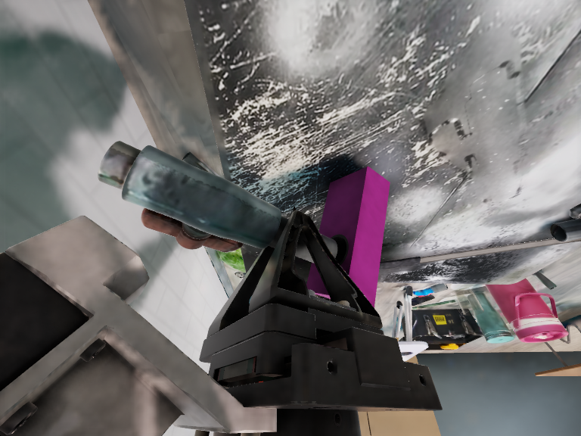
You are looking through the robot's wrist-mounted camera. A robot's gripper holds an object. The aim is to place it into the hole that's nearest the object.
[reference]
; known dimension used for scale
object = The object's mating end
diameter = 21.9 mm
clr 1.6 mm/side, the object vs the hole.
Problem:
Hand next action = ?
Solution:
Shift the object 3.1 mm toward the top of the picture and 2.8 mm to the far side. Then guide it straight in.
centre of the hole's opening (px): (334, 251)
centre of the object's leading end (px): (327, 252)
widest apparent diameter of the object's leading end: 29 px
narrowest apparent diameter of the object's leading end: 18 px
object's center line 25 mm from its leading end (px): (301, 241)
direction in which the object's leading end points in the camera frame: [0.82, 0.38, 0.43]
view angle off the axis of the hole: 50.8 degrees
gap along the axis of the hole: 7.8 mm
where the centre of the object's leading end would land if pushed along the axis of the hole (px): (335, 256)
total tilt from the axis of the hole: 0.8 degrees
